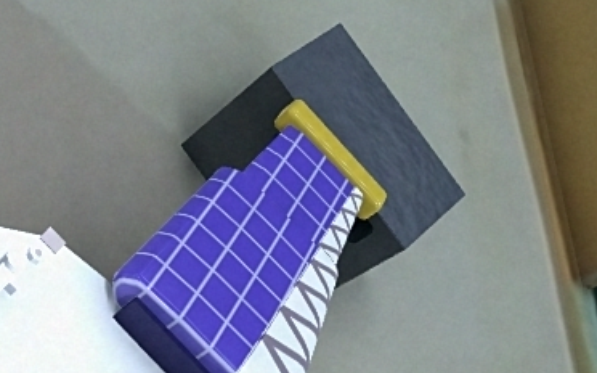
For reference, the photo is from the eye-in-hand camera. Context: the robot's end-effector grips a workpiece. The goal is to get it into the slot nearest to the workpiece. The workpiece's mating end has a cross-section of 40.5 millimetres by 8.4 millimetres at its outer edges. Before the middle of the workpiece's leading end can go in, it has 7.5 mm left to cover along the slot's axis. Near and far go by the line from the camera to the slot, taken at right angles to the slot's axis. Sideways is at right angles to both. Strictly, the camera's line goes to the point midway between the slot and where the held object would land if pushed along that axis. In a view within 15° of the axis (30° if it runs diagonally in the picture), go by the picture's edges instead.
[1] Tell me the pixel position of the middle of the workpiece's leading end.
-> x=335, y=152
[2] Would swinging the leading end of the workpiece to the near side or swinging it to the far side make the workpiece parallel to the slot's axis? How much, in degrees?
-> near side, 12°
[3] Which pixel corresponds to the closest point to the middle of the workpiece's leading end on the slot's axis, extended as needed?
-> x=310, y=192
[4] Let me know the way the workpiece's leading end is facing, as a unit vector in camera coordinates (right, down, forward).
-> [0.43, -0.53, 0.73]
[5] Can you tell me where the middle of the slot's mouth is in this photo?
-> x=322, y=182
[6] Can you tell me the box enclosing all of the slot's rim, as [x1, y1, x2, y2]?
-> [271, 118, 376, 245]
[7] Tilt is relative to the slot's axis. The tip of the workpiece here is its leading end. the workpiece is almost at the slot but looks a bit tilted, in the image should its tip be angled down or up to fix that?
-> its tip should be angled down.
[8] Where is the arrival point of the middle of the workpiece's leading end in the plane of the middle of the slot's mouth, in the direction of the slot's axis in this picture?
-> x=348, y=143
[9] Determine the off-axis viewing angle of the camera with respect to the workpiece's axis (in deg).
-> 28°
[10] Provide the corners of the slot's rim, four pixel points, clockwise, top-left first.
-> x=271, y=135, x=293, y=118, x=376, y=231, x=351, y=245
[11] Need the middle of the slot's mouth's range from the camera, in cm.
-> 37.1 cm
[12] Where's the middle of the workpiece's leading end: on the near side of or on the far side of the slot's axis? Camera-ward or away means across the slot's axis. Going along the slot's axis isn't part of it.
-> near side
